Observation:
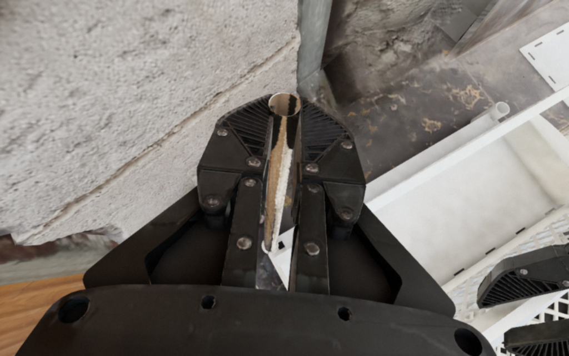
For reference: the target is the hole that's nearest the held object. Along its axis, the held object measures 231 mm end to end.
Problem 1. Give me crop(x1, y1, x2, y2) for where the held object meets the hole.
crop(210, 190, 310, 290)
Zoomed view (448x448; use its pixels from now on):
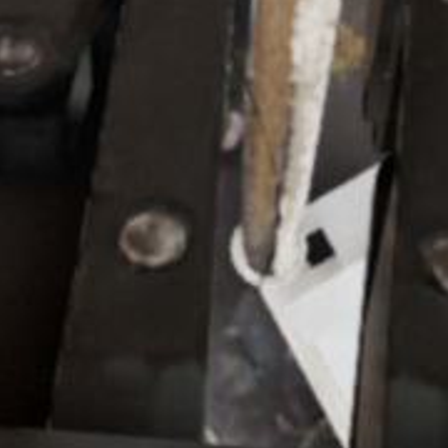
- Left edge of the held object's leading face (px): (239,246)
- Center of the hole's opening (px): (268,248)
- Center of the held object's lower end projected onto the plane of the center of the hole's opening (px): (269,246)

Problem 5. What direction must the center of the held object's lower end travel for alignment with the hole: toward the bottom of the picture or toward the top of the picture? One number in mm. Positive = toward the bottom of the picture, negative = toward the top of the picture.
0.4
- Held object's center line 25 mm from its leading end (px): (272,217)
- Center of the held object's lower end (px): (269,246)

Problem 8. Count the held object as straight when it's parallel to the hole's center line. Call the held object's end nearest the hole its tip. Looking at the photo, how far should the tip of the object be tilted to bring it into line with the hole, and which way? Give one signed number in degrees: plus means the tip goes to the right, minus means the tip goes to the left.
2°

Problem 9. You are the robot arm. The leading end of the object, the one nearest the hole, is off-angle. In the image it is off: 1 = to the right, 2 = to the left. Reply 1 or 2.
2
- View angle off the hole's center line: 1°

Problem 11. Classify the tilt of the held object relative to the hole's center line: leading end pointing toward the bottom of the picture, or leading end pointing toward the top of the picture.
Down

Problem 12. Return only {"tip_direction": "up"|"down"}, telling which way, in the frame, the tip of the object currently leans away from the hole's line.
{"tip_direction": "down"}
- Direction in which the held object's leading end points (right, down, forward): [-0.07, 0.50, 0.87]
